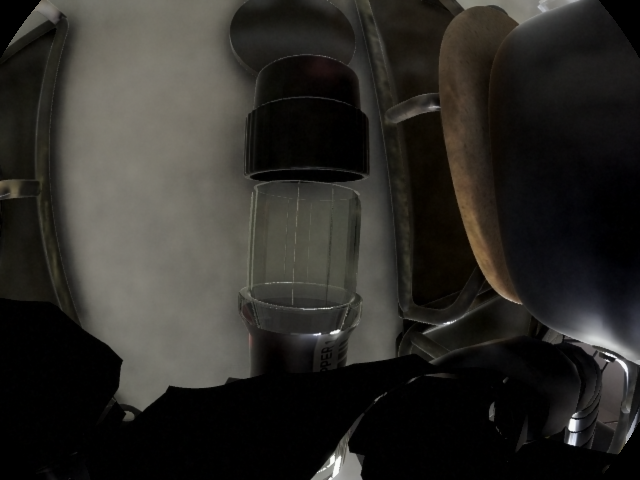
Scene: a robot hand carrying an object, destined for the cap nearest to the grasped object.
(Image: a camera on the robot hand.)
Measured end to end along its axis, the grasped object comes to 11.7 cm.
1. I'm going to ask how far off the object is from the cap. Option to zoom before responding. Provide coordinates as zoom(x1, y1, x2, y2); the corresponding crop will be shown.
zoom(180, 50, 480, 350)
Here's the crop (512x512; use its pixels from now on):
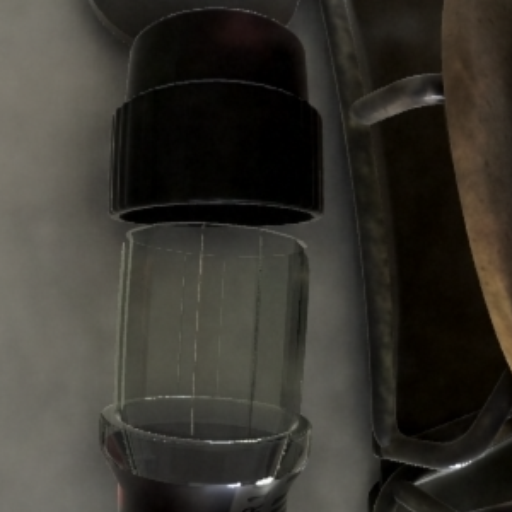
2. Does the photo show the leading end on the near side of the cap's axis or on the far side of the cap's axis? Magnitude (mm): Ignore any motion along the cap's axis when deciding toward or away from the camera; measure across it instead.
Unclear from this view: probably between 8.0 mm to the near side and 5.0 mm to the far side. A closer look or another angle would help.
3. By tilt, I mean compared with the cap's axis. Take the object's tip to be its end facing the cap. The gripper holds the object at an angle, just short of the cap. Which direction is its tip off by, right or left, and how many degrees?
Right, 4 degrees
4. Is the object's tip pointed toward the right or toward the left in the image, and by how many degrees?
Toward the right, 4°
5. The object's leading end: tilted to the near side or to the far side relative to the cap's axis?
Far side
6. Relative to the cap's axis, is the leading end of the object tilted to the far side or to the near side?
Far side
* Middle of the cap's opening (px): (216, 217)
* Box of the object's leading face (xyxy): [125, 221, 307, 255]
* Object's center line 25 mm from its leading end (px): (208, 366)
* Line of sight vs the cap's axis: 83°
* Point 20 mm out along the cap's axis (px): (216, 315)
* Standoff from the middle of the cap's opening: 5.0 mm
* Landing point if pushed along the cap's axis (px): (216, 217)
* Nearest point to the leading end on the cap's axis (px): (215, 242)
